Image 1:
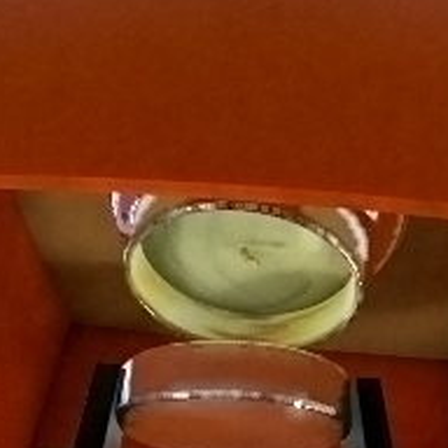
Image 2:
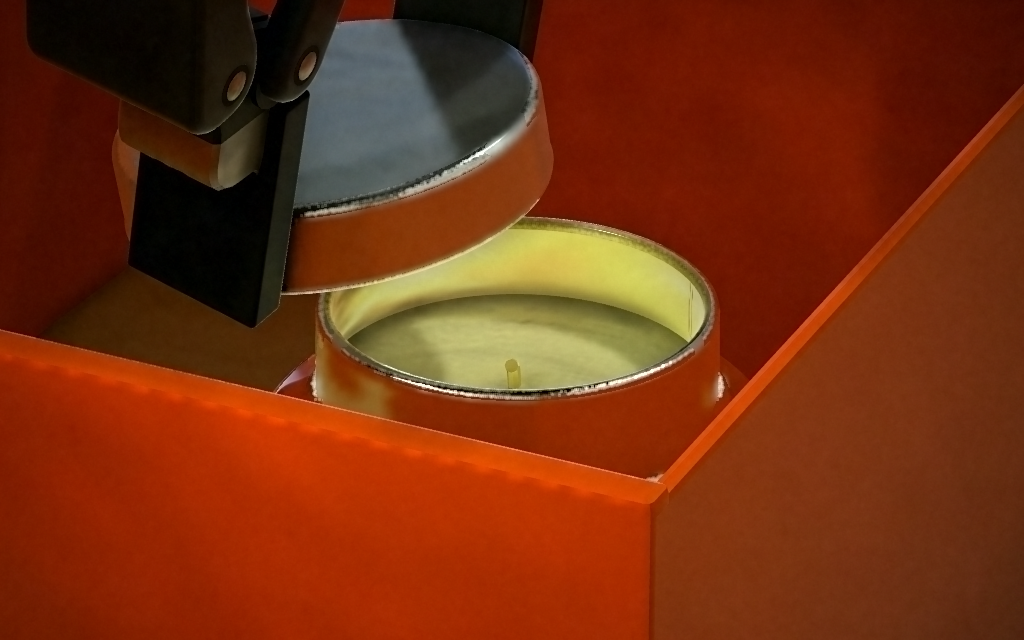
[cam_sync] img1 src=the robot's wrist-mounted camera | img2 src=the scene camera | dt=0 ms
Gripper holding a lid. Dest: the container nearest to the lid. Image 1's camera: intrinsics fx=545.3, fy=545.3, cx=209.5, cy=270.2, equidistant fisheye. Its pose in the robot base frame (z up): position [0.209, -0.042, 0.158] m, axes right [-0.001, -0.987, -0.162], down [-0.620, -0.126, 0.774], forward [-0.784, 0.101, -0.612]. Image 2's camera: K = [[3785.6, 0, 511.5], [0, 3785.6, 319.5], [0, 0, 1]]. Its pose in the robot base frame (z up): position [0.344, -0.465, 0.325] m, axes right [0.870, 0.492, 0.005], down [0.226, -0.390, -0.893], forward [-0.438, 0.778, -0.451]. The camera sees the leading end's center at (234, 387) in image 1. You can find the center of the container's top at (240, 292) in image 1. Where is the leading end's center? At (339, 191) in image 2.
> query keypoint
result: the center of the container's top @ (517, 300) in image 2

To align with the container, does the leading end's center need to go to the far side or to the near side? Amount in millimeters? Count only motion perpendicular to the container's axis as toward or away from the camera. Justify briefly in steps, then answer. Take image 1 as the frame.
Image 1: leading end at (234, 387), container at (240, 292)
Image 2: leading end at (339, 191), container at (517, 300)
Let g be the gap along the axis, d the offset away from image 1's camera, and s the offset to the right in image 1
s ≈ 2.1 mm
In image 1 it looks 26.1 mm out along the axis: 0.81 g + 0.59 d - 0.01 s = 26.1
In image 2 it looks -26.2 mm across the axis (right is positive): -0.85 d - 0.52 s = -26.2
Solving: g = 10.7 mm, d = 29.5 mm
Answer: near side, 29.5 mm
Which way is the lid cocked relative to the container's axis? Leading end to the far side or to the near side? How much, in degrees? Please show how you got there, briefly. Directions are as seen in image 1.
If it were straight, the lid would be seen about 64° from end-on
It's seen about 70° from end-on
Its tail end leans 70 - 64 = 6° to the far side, so its leading end points to the near side
Answer: near side, 6°
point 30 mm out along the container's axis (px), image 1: (222, 406)
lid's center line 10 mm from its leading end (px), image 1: (232, 422)
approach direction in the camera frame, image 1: [0.16, -0.77, 0.61]
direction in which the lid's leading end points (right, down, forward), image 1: [0.06, -0.85, 0.53]
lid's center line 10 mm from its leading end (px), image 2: (328, 130)
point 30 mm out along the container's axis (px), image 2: (519, 110)
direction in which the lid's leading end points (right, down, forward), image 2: [0.14, 0.87, 0.48]
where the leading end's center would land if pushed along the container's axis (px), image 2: (340, 257)
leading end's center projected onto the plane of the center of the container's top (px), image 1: (239, 354)
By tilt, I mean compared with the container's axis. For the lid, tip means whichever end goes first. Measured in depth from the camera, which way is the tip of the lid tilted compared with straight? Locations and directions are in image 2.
Away from the camera
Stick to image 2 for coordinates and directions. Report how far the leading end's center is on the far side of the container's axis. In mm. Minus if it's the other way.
14.4
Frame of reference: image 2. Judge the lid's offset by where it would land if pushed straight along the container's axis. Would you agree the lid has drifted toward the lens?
No
